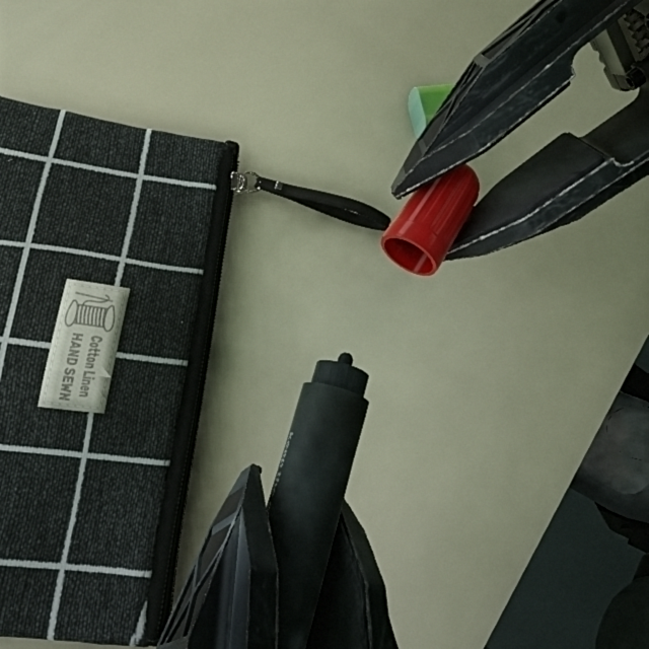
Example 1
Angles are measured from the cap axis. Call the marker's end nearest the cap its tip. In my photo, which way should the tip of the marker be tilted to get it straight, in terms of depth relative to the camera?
Toward the camera

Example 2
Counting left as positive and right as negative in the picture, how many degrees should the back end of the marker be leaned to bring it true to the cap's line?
16.1°

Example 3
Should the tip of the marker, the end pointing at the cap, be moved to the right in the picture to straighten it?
Yes

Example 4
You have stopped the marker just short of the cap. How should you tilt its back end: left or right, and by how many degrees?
Left, 16.1°
